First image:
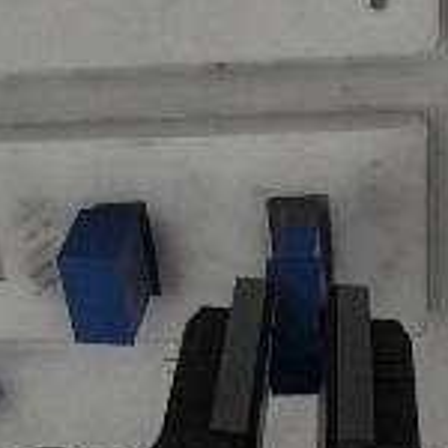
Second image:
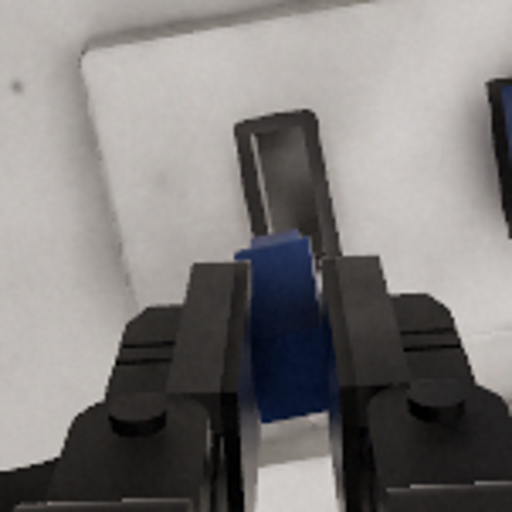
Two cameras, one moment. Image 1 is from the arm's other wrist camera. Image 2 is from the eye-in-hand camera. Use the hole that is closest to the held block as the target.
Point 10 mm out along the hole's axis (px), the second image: x=288, y=220
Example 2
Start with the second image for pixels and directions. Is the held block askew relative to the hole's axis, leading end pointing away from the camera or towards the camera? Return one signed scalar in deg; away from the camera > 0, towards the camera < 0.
5.1
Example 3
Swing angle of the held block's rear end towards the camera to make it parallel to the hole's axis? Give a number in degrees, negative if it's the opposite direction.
-5.1
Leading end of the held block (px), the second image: x=288, y=301
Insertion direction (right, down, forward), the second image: [-0.01, -0.26, 0.96]
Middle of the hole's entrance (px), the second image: x=288, y=196
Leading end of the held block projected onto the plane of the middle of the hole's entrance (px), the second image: x=287, y=254
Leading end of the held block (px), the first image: x=303, y=265
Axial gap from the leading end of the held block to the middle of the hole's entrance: 17.1 mm
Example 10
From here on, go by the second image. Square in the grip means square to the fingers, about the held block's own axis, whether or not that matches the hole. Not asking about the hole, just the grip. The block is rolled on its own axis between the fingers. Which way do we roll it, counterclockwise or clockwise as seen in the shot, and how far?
Clockwise, 9.0°
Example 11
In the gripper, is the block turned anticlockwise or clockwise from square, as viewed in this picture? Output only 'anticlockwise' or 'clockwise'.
anticlockwise
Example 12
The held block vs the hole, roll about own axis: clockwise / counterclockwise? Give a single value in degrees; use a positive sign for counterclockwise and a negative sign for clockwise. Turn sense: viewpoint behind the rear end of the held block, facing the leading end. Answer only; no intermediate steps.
1.8
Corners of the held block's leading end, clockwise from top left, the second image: x=249, y=238, x=297, y=228, x=326, y=363, x=279, y=373
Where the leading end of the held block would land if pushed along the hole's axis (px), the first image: x=307, y=211
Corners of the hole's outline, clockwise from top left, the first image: x=278, y=206, x=318, y=205, x=323, y=285, x=286, y=286
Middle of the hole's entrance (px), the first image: x=301, y=247
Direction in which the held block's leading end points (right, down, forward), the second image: [-0.02, -0.18, 0.98]
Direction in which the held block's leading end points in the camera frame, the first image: [0.07, -0.53, 0.84]
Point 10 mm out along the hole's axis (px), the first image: x=299, y=278
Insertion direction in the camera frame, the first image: [0.06, -0.46, 0.89]
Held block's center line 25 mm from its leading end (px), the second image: x=291, y=370
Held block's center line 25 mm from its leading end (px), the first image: x=295, y=368
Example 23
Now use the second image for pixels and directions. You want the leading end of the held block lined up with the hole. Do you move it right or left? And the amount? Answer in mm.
Right, 0.3 mm
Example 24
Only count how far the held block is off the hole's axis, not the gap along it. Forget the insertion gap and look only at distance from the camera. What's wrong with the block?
Too far from the camera.
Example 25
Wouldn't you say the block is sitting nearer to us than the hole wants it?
No
